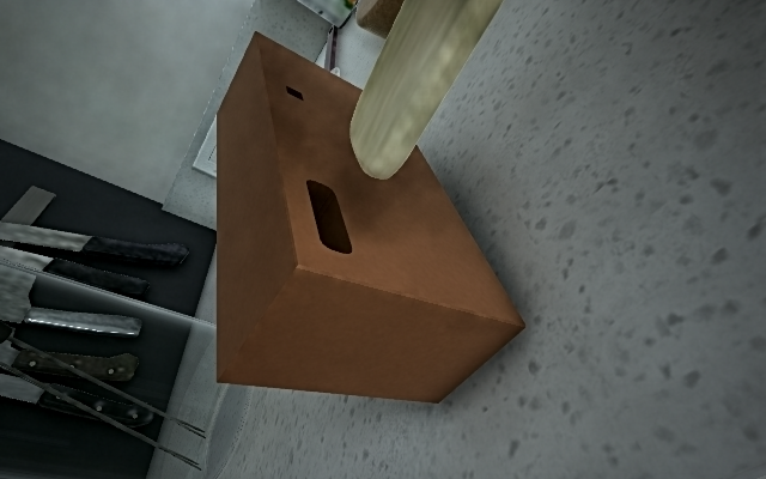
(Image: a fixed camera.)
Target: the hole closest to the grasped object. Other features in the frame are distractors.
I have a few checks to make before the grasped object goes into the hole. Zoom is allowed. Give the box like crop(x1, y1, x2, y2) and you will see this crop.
crop(230, 0, 580, 350)
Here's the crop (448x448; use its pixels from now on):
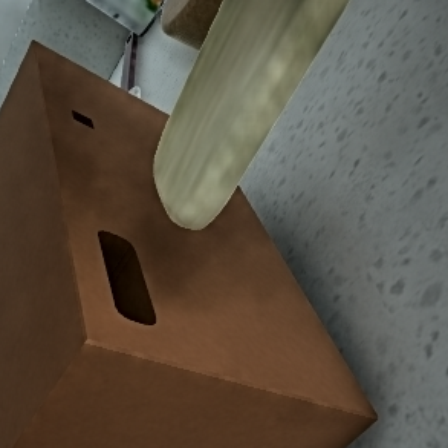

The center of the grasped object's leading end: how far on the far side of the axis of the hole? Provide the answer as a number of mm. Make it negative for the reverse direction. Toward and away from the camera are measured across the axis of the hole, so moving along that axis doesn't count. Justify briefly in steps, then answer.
Leading end at (170,206), hole at (126,274)
Gap along the axis ≈ 16.0 mm
Pushed straight in, it lands at (123,275)
Its miss has a component of 2.2 px towards the camera
Scale that way ≈ 2.68 px/mm
Offset = 2.2 / 2.68 = 0.8 mm
So: -0.8

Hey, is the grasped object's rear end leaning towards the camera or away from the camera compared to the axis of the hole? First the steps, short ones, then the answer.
Leading end at (170,206)
20 mm back along its center line: (229,98)
If it were straight, that would be at (241,102)
The difference has a component of 2.1 px towards the camera
At about 1.11 px/mm, that's 2.1 / 1.11 = 1.9 mm
Its rear end leans asin(1.9 / 20) = 5° that way, so its leading end points away from the camera
So: towards

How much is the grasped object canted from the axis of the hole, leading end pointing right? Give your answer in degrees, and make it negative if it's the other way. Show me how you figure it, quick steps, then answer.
Leading end at (170,206)
20 mm back along its center line: (229,98)
If it were straight, that would be at (241,102)
The difference has a component of 11.9 px left
At about 6.78 px/mm, that's 11.9 / 6.78 = 1.8 mm
Its rear end leans asin(1.8 / 20) = 5° that way, so its leading end points right
So: 5
